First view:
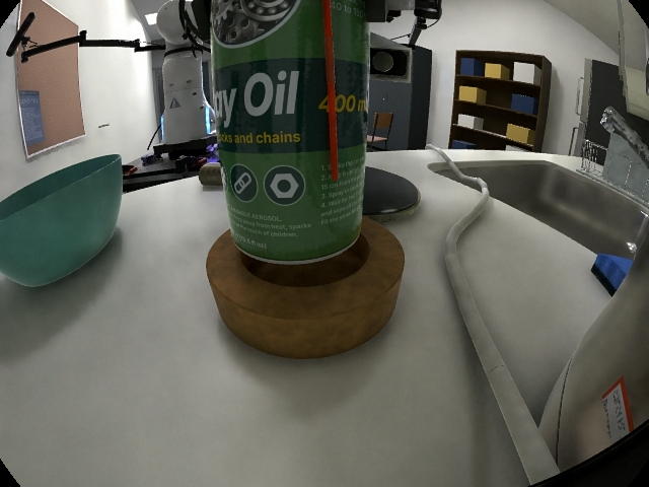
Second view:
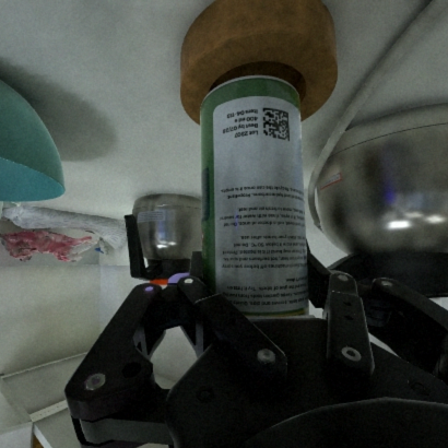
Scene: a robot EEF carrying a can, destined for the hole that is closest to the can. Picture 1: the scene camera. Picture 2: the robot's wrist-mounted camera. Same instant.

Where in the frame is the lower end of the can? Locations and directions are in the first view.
[296, 228]
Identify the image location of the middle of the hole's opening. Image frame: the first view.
[304, 245]
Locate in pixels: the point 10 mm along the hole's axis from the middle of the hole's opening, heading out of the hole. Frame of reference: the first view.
[303, 227]
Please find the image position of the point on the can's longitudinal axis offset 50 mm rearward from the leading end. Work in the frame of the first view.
[291, 128]
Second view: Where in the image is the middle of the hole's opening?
[254, 100]
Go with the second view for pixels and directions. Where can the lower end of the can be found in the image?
[248, 108]
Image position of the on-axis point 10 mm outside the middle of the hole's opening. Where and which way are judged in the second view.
[255, 114]
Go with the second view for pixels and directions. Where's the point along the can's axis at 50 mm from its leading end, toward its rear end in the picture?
[250, 181]
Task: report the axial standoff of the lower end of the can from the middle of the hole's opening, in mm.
7.6 mm
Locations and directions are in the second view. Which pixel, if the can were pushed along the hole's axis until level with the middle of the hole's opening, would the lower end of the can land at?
[248, 97]
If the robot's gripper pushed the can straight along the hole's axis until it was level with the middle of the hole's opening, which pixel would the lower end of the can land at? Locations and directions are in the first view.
[296, 241]
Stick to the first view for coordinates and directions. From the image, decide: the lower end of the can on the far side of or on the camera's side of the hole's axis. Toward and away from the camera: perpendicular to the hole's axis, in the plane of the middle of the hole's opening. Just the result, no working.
Far side
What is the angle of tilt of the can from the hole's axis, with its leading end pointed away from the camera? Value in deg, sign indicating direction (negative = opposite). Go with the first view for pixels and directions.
+1
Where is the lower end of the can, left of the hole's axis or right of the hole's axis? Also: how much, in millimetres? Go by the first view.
Left, 3.9 mm
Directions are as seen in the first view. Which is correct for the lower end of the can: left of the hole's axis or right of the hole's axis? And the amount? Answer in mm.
Left, 3.9 mm
